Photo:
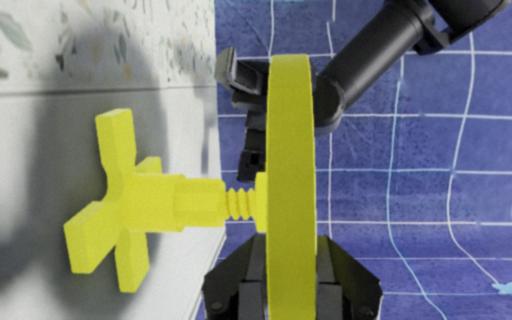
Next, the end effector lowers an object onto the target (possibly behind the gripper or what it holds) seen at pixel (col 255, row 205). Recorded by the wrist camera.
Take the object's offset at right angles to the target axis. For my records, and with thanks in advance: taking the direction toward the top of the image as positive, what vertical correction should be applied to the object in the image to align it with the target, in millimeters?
-2.8 mm
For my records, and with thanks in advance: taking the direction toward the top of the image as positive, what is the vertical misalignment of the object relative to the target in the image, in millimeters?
+2.8 mm
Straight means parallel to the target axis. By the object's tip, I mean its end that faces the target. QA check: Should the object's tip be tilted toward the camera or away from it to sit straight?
The tip should be tilted 2° toward the camera.
